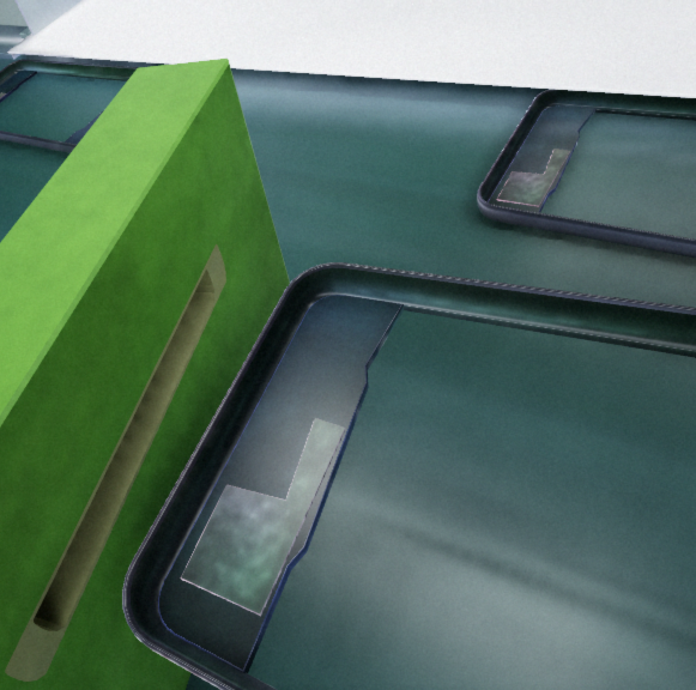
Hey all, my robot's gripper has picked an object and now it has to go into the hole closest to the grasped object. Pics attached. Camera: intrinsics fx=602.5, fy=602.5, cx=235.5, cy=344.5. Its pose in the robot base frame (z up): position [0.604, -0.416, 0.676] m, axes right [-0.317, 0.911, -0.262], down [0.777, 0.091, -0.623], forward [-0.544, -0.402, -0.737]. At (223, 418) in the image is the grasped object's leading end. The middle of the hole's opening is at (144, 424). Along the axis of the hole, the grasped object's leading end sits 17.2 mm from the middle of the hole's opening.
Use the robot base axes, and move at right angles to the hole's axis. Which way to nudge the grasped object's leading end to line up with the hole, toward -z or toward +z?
-z

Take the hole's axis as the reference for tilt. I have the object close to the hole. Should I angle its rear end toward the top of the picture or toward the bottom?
Top

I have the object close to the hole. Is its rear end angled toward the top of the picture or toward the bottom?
Bottom

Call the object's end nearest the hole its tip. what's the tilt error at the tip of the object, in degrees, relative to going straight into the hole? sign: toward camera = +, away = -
-5°

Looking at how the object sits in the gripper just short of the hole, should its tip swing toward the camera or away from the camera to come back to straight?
Its tip should swing 5° toward the camera.

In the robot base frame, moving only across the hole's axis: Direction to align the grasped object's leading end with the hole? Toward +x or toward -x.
+x

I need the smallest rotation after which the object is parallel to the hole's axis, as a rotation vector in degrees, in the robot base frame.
[-2, 0, 8]

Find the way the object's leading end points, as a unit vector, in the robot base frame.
[-0.15, -0.99, -0.03]

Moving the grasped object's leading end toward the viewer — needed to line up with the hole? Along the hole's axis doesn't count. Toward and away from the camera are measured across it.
no

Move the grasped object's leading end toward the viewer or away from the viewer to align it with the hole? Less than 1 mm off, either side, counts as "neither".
away

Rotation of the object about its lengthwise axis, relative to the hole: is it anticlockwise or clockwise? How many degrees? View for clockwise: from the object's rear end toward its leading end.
1° anticlockwise

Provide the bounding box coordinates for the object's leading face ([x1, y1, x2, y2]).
[112, 271, 301, 606]

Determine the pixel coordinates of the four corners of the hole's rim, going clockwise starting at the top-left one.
(206, 268), (217, 295), (59, 638), (31, 622)

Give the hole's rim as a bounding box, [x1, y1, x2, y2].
[31, 268, 217, 638]

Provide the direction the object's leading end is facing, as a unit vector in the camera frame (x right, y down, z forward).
[-0.85, -0.19, 0.50]

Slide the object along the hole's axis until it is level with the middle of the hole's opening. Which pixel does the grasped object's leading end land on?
(143, 406)
